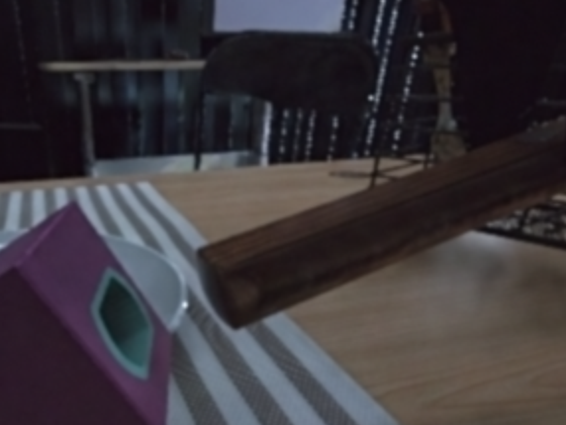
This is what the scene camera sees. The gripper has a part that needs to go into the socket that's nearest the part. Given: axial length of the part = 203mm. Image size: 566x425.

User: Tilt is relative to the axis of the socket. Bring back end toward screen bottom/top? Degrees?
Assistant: Toward screen top, 8°

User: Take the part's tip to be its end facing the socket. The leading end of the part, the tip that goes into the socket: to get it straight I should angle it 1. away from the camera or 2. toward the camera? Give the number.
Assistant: 1

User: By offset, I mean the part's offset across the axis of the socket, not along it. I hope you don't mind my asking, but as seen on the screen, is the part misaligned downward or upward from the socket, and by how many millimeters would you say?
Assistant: Downward, 2.3 mm

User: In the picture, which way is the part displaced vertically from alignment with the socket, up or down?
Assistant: Down

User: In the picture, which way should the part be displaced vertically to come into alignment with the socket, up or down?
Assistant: Up

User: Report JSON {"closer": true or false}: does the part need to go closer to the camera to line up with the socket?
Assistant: {"closer": true}
